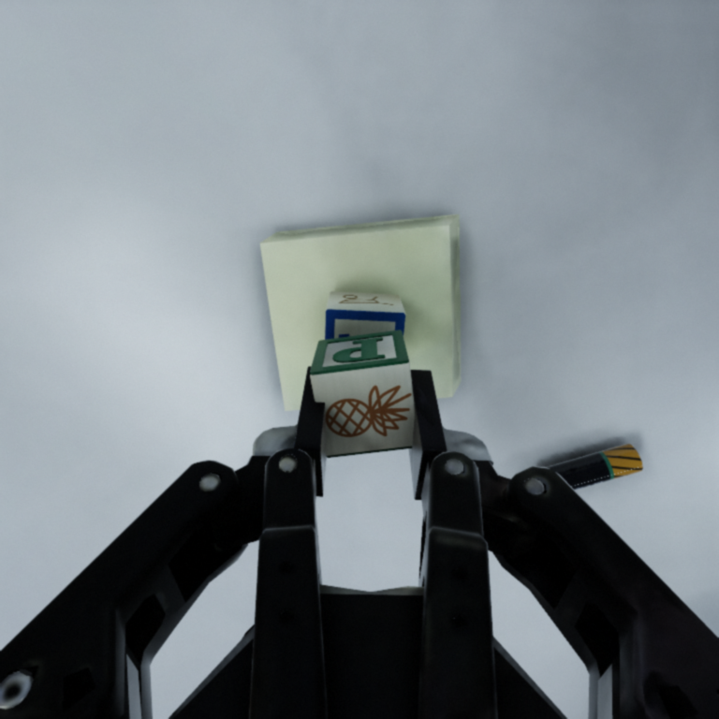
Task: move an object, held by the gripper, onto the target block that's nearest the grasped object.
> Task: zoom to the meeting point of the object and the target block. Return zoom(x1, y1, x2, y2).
zoom(250, 280, 440, 470)
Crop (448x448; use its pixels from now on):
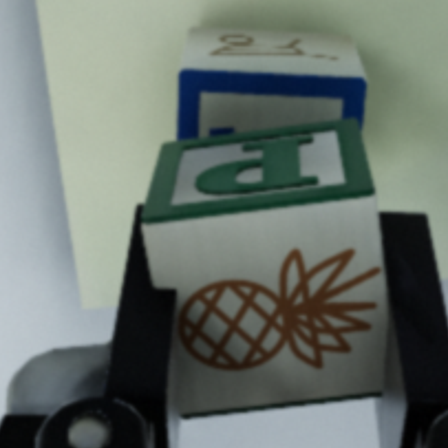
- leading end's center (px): (272, 220)
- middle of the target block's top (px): (268, 162)
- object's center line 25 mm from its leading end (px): (272, 294)
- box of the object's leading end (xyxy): [161, 116, 378, 316]
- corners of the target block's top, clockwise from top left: (177, 68), (367, 76), (353, 250), (174, 243)
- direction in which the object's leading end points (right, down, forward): [0.01, -0.36, 0.93]
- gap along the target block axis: 10 mm
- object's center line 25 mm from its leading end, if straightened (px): (275, 295)
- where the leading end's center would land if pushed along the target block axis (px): (271, 195)
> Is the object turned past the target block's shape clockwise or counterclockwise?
counterclockwise
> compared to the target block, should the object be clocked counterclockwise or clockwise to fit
clockwise
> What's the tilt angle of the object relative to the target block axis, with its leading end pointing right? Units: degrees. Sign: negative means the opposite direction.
1
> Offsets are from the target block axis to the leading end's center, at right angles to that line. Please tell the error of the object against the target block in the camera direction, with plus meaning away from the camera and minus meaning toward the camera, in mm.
+6 mm
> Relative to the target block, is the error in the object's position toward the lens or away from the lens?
Away from the lens
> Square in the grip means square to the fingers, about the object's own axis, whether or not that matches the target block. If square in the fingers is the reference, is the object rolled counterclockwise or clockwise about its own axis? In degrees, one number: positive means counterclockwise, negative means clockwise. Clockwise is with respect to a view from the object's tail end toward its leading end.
9
